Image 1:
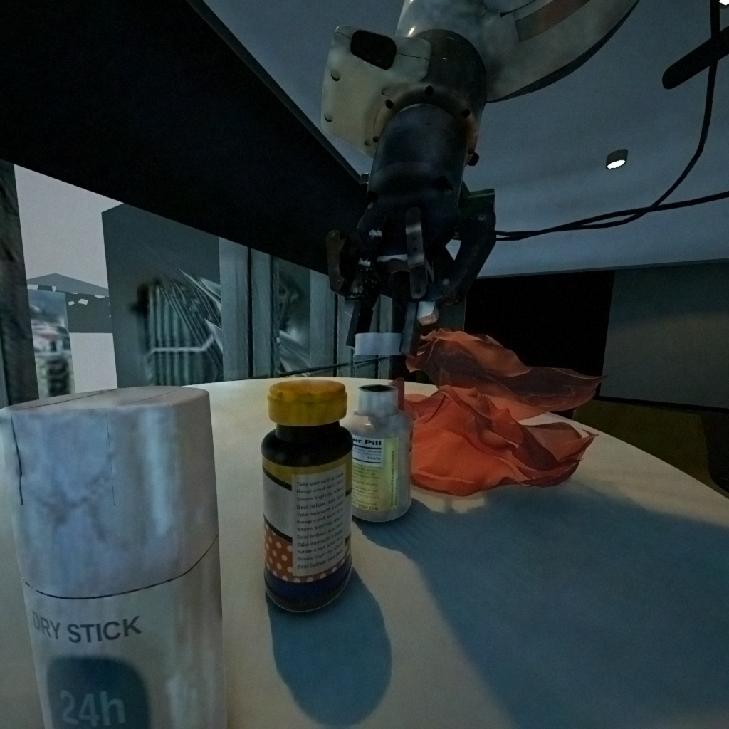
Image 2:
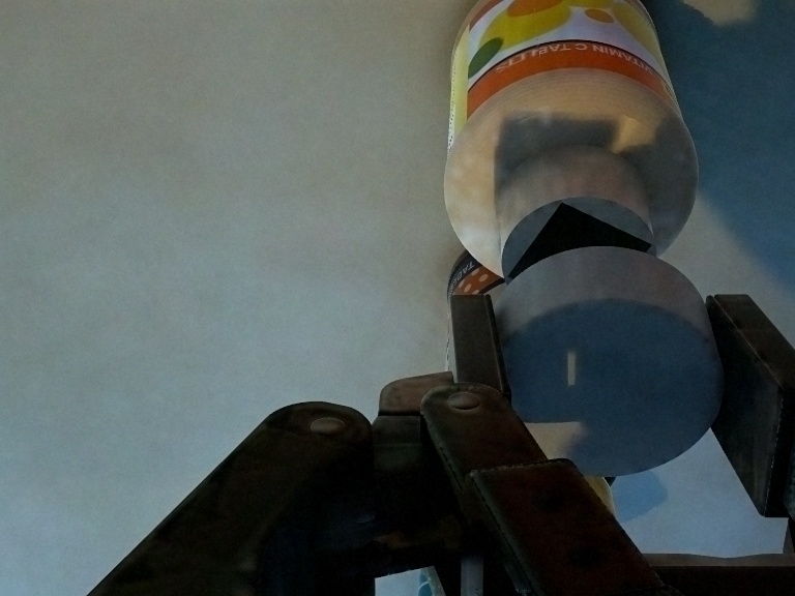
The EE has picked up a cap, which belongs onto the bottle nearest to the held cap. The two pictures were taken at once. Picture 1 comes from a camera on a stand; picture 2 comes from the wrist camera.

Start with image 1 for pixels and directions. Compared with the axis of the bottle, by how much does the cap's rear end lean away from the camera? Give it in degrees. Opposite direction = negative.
4
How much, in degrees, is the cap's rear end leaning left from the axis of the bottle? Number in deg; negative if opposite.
0
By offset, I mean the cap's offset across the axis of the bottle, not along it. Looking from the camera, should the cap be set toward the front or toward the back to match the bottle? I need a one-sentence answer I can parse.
It should be set toward the front.
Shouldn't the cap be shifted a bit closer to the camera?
Yes
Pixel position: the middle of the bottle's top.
(377, 388)
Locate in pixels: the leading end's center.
(380, 355)
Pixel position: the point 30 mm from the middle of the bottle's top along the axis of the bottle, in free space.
(378, 349)
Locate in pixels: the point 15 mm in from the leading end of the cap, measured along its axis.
(381, 335)
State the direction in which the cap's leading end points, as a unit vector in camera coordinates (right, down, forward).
[-0.01, 1.00, 0.04]
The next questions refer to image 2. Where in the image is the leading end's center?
(596, 338)
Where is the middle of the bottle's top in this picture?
(578, 261)
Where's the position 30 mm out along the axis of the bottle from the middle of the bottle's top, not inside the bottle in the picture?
(591, 362)
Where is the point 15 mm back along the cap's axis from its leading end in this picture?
(602, 393)
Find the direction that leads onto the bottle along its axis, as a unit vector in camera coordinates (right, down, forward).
[0.07, -0.63, 0.77]
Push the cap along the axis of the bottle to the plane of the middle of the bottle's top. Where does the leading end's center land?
(584, 253)
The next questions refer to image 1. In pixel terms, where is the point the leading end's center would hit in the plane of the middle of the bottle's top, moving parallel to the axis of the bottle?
(380, 388)
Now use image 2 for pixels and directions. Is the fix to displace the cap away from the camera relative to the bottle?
Yes
